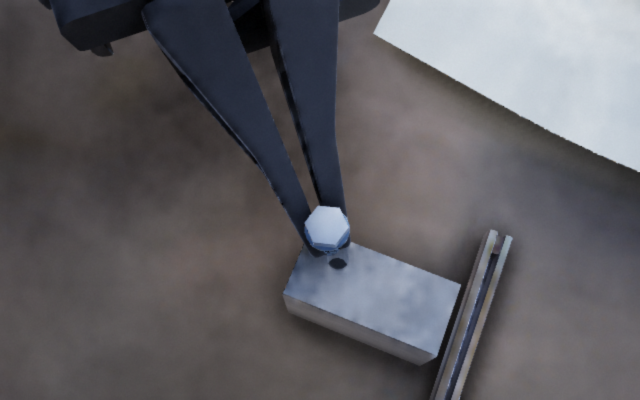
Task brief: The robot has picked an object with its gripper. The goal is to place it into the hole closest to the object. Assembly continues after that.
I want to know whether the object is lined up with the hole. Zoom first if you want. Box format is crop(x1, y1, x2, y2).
crop(280, 190, 380, 290)
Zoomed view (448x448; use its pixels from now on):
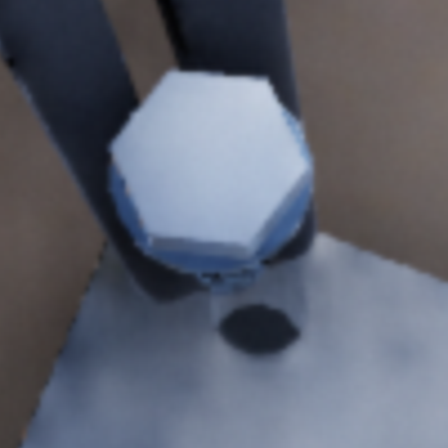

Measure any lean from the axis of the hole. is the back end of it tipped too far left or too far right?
left

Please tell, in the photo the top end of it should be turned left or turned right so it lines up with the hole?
right

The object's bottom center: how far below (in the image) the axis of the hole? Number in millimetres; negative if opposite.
-1.0

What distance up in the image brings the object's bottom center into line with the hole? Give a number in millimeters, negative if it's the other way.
-1.0

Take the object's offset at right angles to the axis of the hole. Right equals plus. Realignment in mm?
2.6 mm

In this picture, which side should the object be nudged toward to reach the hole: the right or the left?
It should be nudged toward the right.

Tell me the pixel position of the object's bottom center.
(223, 253)

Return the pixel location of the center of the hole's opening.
(259, 307)

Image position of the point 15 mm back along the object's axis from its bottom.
(213, 188)

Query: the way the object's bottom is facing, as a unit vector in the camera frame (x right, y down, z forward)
[0.05, 0.33, 0.94]

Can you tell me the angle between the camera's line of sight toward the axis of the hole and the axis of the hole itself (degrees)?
13

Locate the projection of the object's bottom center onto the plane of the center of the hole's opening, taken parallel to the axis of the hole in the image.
(222, 293)
